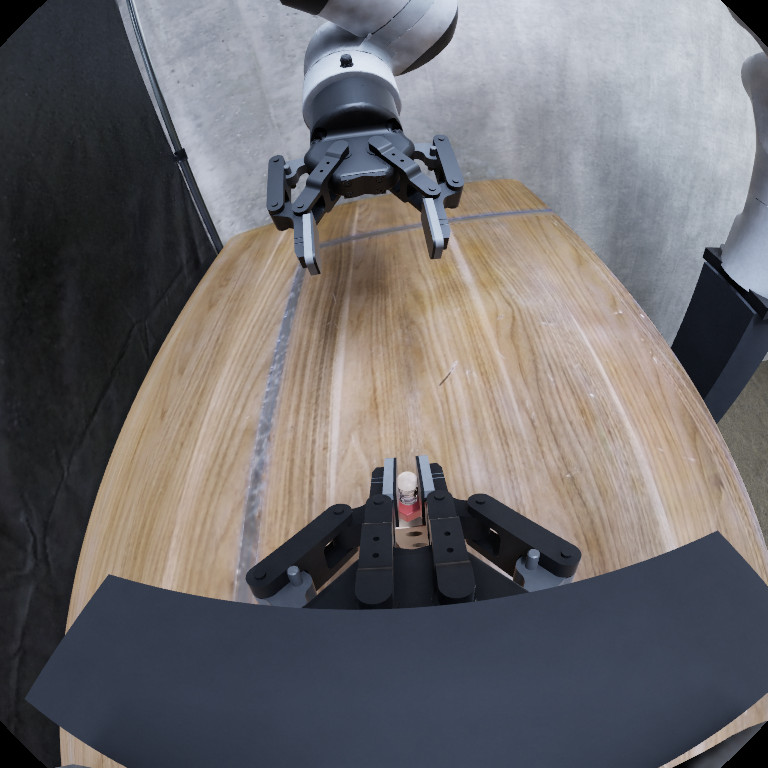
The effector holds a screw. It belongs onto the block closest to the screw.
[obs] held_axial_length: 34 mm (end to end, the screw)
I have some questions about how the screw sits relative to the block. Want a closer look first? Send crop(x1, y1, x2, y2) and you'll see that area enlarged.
crop(370, 450, 480, 560)
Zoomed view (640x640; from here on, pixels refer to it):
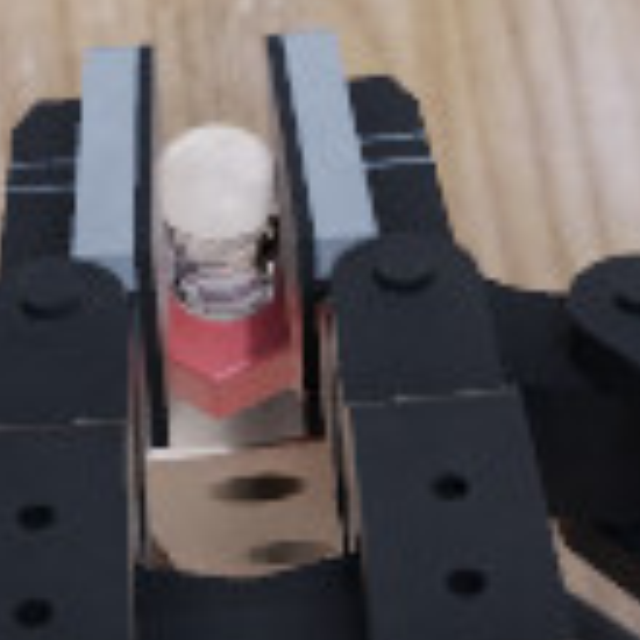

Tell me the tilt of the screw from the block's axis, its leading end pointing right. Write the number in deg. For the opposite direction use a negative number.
-7

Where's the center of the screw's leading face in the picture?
[225, 313]

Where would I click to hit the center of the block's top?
[228, 322]

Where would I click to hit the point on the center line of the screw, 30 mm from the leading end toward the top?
[217, 194]

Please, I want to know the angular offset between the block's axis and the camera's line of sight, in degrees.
22°

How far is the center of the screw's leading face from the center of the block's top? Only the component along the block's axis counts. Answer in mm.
4.0 mm

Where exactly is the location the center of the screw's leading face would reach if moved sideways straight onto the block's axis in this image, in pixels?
[222, 309]

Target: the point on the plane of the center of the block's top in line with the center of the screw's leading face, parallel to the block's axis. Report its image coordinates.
[230, 326]

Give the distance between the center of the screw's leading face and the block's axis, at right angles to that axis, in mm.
0.5 mm
